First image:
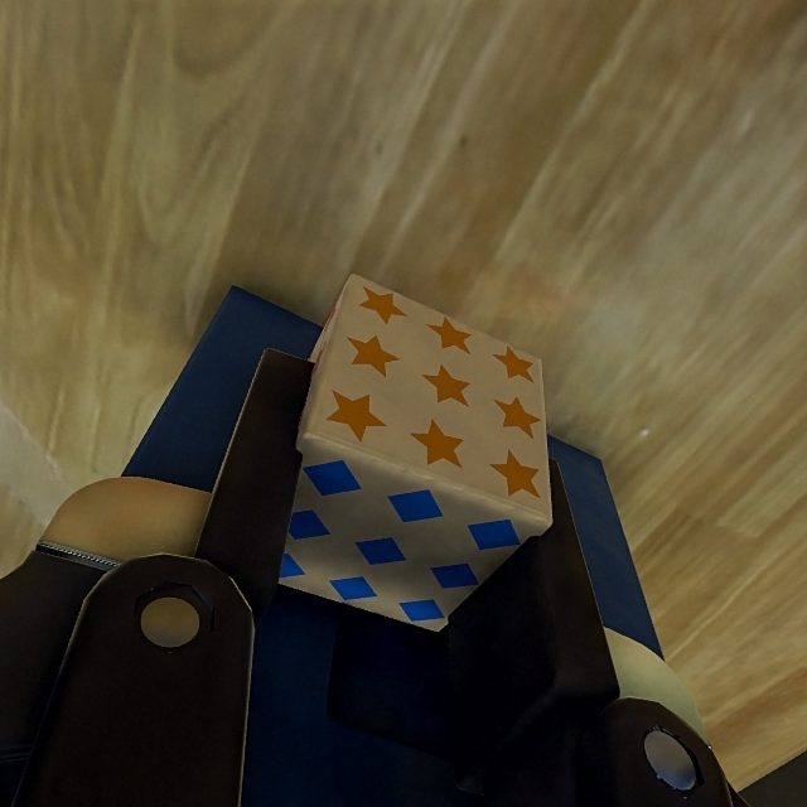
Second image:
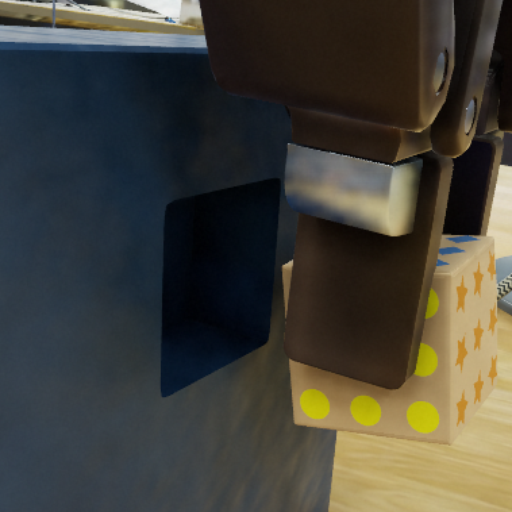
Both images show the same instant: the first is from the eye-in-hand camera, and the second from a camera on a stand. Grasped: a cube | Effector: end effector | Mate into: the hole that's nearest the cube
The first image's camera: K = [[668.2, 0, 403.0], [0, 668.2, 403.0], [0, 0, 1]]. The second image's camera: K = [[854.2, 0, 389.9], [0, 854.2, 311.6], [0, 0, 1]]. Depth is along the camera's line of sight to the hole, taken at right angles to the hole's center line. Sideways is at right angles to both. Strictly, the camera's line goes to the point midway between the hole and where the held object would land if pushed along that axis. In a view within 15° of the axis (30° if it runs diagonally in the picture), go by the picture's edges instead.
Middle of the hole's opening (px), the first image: (436, 649)
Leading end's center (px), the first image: (353, 517)
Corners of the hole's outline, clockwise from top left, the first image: (350, 534), (516, 600), (538, 788), (323, 719)
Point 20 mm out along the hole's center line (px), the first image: (508, 573)
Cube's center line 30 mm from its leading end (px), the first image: (446, 390)
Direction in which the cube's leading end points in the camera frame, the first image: [-0.42, 0.63, 0.65]
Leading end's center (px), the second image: (320, 322)
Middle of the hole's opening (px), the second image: (224, 281)
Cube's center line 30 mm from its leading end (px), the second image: (473, 335)
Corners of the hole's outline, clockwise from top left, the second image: (164, 201), (281, 176), (269, 342), (158, 401)
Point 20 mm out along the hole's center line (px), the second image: (328, 309)
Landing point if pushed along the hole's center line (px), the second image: (279, 311)
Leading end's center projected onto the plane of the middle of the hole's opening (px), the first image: (329, 553)

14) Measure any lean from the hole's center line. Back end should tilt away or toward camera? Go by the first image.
away

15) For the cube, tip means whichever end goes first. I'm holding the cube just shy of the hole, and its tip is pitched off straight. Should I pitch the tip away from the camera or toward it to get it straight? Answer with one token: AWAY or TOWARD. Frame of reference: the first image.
TOWARD

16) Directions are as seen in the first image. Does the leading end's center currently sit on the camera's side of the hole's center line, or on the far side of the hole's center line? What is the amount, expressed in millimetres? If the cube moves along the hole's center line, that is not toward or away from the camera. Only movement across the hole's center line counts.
Far side, 0.5 mm

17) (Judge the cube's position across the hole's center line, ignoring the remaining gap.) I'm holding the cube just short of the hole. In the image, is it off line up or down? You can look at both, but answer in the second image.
down

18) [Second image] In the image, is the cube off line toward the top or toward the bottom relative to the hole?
Toward the bottom
